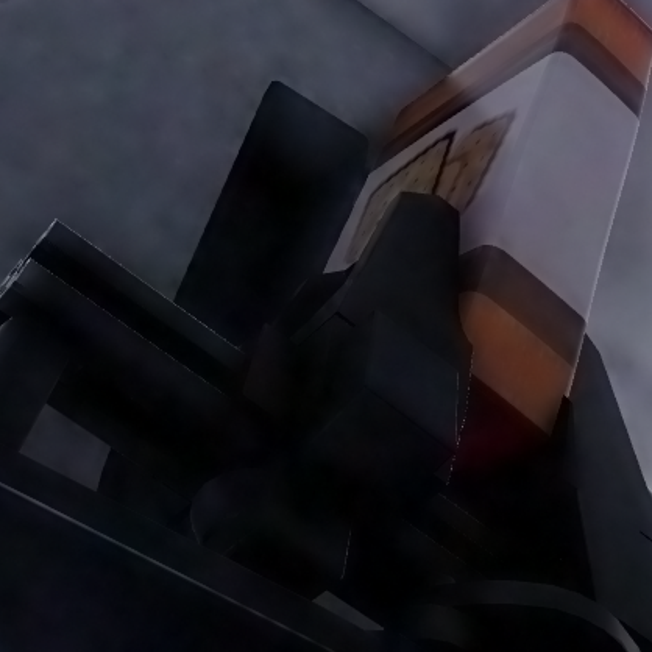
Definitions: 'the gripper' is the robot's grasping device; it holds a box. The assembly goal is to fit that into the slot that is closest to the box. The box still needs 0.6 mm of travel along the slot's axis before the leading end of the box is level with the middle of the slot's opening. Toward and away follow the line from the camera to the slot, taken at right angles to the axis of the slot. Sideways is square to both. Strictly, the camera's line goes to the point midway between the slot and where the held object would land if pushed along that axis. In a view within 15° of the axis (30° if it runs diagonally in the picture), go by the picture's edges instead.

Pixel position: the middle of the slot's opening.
(254, 290)
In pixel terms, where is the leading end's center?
(364, 289)
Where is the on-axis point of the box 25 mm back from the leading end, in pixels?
(459, 236)
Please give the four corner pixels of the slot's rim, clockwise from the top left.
(269, 72), (372, 140), (233, 573), (86, 502)
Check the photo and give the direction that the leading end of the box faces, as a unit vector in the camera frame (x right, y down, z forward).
[-0.55, 0.41, 0.73]
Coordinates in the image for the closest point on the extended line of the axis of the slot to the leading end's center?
(256, 289)
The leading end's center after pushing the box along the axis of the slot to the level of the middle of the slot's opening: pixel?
(362, 290)
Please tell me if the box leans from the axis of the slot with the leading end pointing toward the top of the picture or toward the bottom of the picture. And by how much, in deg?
0 degrees
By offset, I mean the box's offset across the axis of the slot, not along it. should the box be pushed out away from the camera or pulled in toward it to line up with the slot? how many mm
pulled in toward the camera, 19 mm
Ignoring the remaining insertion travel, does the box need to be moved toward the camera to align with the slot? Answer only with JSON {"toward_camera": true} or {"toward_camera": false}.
{"toward_camera": true}
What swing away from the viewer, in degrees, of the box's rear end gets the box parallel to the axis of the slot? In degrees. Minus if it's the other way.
0
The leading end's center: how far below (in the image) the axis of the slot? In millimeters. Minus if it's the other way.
9
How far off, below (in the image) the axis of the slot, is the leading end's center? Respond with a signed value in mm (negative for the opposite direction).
9
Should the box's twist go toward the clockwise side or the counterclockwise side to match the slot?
counterclockwise
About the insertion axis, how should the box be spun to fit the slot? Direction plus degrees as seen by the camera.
CCW 6°
